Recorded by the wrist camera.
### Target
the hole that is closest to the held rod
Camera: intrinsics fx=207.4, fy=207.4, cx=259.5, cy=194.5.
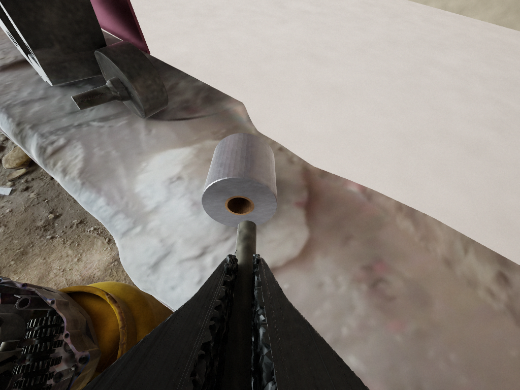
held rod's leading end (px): (247, 225)
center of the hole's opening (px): (239, 205)
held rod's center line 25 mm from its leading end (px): (244, 266)
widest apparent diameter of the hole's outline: 25 px
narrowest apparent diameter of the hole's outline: 16 px
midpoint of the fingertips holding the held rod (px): (244, 266)
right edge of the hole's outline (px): (251, 206)
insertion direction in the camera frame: [0.01, -0.71, 0.70]
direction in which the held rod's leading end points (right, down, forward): [0.01, -0.69, 0.73]
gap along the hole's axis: 14.4 mm
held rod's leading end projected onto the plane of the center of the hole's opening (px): (248, 207)
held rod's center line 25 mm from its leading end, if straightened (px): (244, 266)

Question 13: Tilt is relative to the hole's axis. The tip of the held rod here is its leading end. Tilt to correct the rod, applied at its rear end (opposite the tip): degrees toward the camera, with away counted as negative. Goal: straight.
-2°

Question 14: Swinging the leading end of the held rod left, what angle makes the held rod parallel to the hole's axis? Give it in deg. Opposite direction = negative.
0
